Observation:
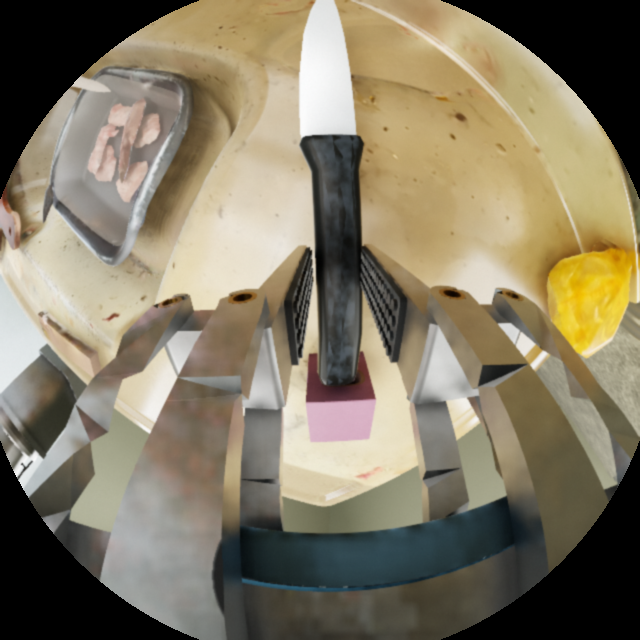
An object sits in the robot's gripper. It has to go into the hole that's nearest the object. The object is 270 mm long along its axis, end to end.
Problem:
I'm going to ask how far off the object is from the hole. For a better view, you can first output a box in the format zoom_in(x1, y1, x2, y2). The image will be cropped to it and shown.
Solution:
zoom_in(270, 230, 470, 430)
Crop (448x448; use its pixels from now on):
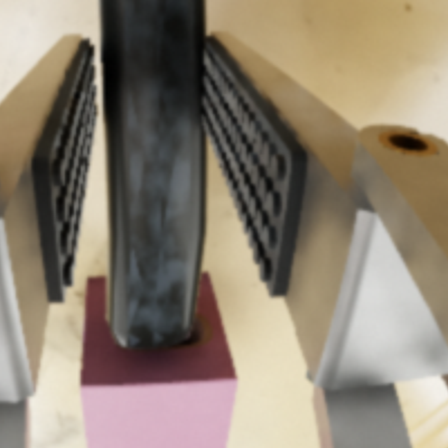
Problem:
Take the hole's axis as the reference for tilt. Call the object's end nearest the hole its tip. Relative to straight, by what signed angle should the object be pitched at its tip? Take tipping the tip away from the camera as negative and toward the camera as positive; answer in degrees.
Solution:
+2°
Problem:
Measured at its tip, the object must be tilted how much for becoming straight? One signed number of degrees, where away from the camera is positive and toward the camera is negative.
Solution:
-2°
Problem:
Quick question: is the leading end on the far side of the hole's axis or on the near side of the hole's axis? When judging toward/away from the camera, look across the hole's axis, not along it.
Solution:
Near side
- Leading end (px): (150, 340)
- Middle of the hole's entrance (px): (162, 331)
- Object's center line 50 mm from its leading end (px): (151, 194)
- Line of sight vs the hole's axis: 49°
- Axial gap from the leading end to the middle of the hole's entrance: 3.4 mm
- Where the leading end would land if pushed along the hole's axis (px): (150, 348)
